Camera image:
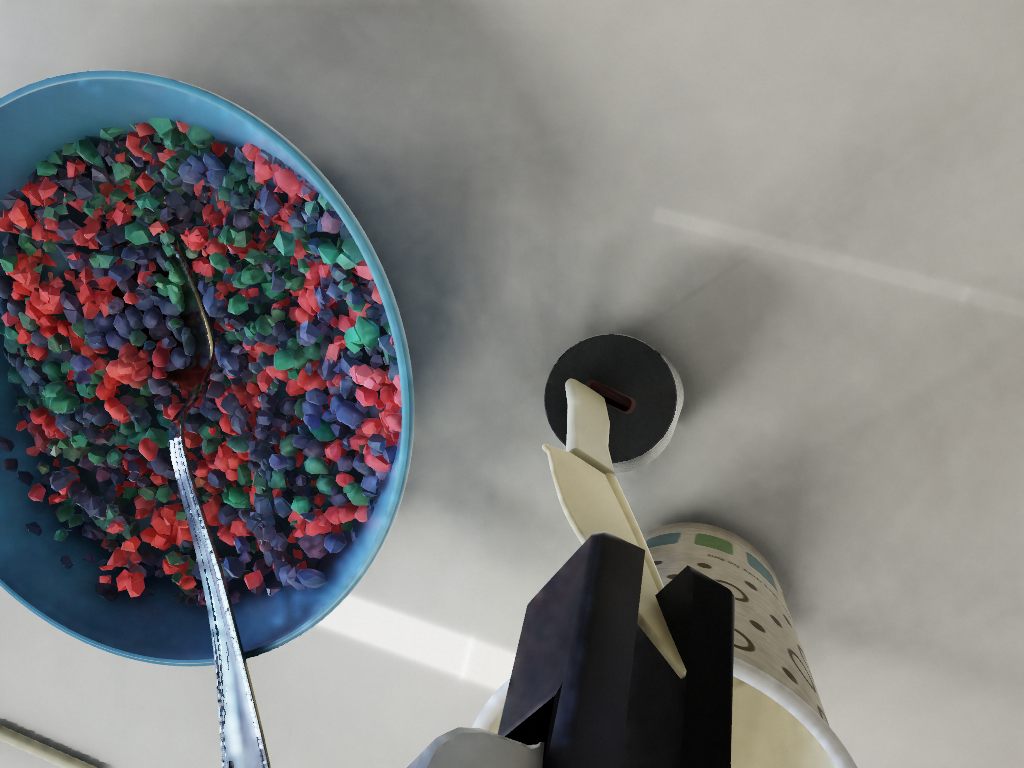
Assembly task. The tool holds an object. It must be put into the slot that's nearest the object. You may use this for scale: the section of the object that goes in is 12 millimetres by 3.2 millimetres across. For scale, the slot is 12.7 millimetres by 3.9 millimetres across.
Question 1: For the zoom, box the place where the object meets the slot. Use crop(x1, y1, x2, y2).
crop(510, 290, 660, 440)
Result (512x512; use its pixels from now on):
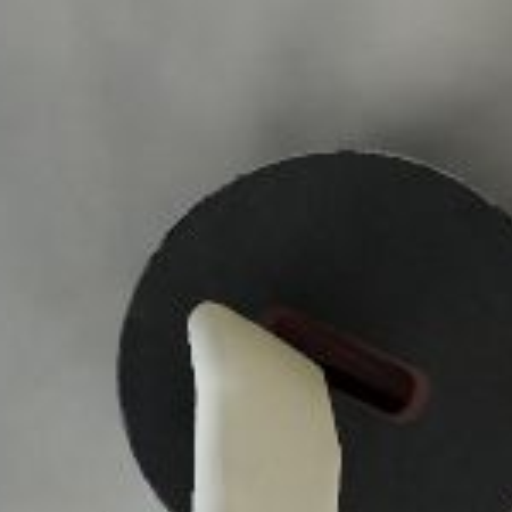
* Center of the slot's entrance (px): (339, 364)
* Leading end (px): (254, 344)
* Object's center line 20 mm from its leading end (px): (269, 397)
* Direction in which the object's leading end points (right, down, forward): [0.03, -0.18, 0.98]
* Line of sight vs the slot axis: 13 degrees

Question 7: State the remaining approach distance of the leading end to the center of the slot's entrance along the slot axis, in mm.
Hard to tell when looking along the axis: probably 0 to 12 mm. A look from the side would settle it.
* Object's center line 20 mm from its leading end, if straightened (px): (226, 282)
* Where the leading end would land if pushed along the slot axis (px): (256, 349)
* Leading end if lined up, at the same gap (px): (338, 359)

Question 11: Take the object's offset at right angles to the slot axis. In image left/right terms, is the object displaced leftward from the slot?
Yes

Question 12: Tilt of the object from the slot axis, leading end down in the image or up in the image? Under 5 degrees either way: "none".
Up

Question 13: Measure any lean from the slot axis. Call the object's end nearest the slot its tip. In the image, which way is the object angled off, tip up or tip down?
Tip up

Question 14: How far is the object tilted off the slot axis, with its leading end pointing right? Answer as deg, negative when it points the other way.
-8

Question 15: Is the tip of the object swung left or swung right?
It's swung left.

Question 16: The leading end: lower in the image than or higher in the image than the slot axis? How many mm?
1.5 mm higher

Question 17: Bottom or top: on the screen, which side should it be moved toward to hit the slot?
bottom

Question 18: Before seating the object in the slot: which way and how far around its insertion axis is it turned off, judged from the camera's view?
clockwise 6°

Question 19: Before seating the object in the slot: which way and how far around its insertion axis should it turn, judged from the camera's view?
counterclockwise 6°
